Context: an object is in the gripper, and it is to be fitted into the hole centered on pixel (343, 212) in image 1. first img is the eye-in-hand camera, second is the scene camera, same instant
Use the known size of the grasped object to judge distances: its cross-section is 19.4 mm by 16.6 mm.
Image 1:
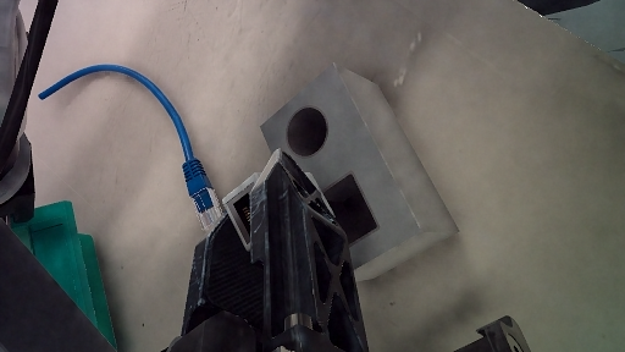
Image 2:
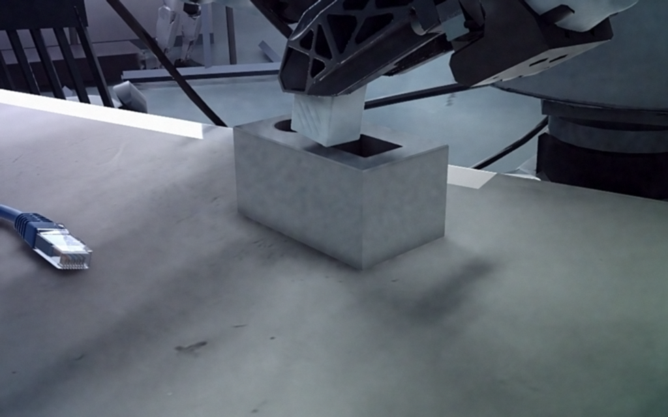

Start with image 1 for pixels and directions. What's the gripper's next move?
Tilt the object's rear end 5° up in the image and 6° away from the camera, pivoting on its leading end. Shift the object 1.8 mm down in the image and 13.5 mm toward the camera. Then slide it straight in.
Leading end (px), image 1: (307, 205)
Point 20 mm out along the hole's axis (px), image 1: (311, 211)
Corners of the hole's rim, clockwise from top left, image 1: (313, 199), (351, 172), (377, 226), (336, 252)
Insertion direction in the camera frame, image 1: [0.59, 0.09, 0.81]
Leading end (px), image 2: (324, 134)
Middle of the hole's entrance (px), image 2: (363, 145)
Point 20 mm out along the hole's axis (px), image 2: (363, 90)
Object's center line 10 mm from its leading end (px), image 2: (328, 108)
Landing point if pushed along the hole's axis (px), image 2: (325, 145)
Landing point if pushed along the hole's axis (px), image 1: (314, 206)

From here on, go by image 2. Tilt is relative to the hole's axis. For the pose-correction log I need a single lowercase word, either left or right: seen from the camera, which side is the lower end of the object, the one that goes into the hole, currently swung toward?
left

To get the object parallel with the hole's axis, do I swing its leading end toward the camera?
Yes

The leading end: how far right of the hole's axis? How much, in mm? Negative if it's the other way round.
-13.6

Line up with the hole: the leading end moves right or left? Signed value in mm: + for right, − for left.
13.6
